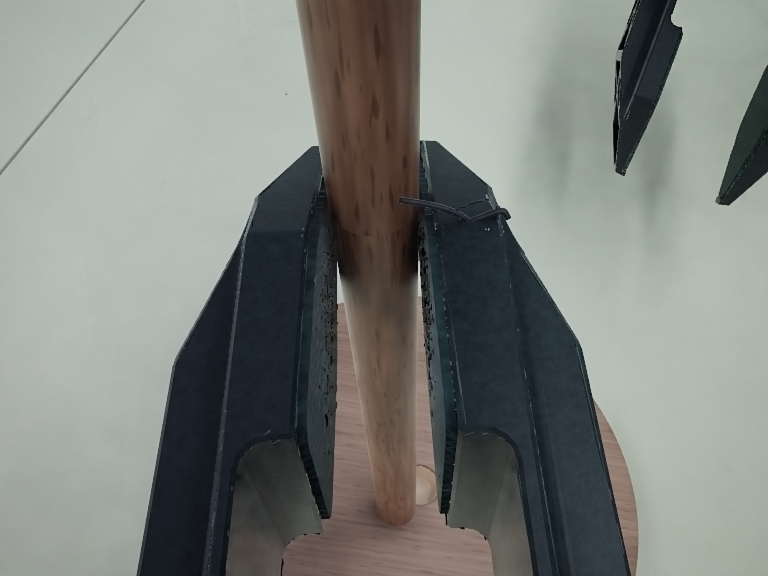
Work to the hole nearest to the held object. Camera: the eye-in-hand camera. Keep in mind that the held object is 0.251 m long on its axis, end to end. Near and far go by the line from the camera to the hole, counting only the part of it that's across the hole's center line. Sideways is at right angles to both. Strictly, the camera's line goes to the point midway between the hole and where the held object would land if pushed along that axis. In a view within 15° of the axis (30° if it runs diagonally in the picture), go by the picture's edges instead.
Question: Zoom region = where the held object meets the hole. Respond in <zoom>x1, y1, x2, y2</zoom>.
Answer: <zoom>330, 436, 470, 576</zoom>
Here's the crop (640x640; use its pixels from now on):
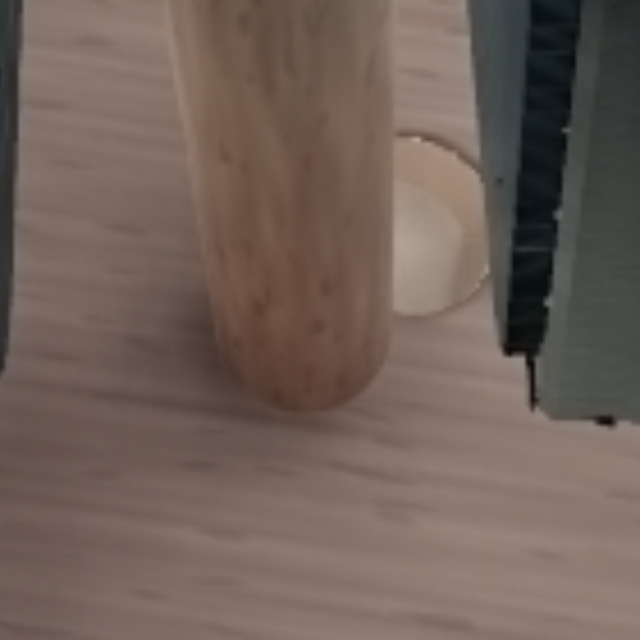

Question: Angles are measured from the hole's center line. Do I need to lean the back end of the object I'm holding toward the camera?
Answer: No.

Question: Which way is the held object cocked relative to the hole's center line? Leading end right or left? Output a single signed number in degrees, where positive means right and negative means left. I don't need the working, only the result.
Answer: 7

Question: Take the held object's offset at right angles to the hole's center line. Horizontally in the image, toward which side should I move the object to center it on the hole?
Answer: The right.

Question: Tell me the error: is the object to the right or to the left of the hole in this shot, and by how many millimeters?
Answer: To the left, 3.2 millimeters

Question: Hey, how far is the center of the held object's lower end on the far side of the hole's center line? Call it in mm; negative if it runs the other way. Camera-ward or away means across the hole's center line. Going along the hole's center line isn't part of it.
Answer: -11.5

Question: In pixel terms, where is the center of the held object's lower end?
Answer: [304, 325]

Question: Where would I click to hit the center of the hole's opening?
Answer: [410, 220]

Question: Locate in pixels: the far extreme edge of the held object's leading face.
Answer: [343, 245]

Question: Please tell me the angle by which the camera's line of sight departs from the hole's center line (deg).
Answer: 21°

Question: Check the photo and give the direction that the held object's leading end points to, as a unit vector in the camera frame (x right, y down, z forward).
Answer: [0.03, 0.52, 0.85]

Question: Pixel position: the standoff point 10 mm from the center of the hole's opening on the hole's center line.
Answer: [435, 173]

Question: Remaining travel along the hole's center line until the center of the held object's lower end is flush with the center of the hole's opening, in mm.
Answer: 3.8 mm

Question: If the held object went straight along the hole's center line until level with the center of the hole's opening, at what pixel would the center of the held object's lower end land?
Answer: [296, 341]
